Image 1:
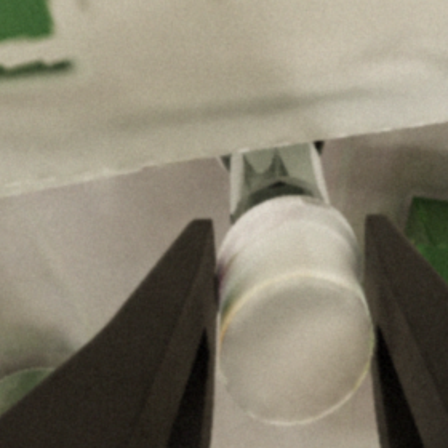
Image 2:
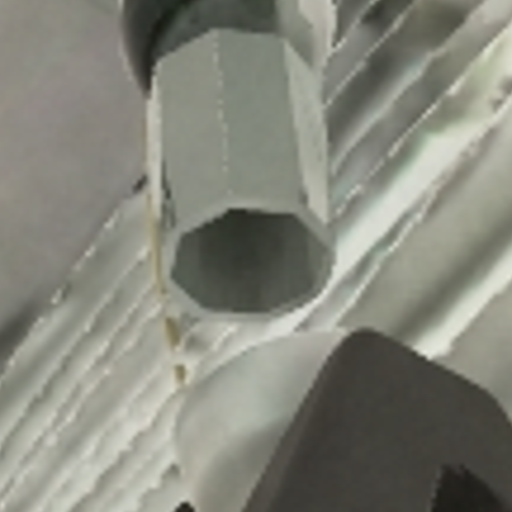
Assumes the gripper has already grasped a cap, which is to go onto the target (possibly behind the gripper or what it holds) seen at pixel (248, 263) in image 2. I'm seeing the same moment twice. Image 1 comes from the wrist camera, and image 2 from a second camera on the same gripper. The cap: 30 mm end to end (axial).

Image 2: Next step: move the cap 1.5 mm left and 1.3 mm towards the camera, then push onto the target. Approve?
No. Swing the cap's back end 12 degrees left and 9 degrees towards the camera, pivoting on its leading end. Then make that move, and push it straight on.
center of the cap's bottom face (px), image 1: (286,261)
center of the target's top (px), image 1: (281,219)
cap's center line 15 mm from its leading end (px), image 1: (290,301)
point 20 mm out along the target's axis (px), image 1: (288,294)
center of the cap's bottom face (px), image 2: (281,401)
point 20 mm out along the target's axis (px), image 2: (268,441)
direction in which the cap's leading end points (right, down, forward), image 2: [-0.37, -0.83, 0.41]
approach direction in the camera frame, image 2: [-0.17, -0.79, 0.58]
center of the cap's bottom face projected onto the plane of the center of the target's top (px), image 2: (266,271)
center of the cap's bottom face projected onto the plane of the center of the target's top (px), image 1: (281,209)
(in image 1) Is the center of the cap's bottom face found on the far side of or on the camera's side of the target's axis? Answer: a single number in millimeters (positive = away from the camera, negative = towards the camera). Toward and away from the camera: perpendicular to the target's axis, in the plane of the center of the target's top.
-2.0
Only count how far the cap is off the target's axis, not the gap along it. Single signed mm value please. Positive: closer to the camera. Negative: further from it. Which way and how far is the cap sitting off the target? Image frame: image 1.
2.0
